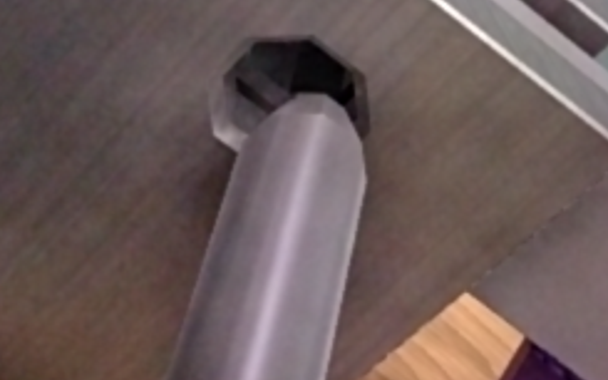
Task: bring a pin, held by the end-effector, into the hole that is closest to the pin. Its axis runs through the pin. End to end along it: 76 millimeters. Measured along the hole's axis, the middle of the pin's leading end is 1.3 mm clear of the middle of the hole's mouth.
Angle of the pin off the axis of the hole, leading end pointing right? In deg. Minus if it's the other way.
+2

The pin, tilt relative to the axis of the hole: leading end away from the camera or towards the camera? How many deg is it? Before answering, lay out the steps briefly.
If it were straight, the pin would be seen about 34° from end-on
It's seen about 38° from end-on
Its back end leans 38 - 34 = 4° away from the camera, so its leading end points towards the camera
Final answer: Towards, 4°
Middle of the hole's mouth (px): (289, 105)
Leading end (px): (316, 116)
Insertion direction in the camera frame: [0.13, -0.49, 0.86]
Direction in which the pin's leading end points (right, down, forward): [0.18, -0.55, 0.82]
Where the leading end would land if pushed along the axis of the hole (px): (318, 106)
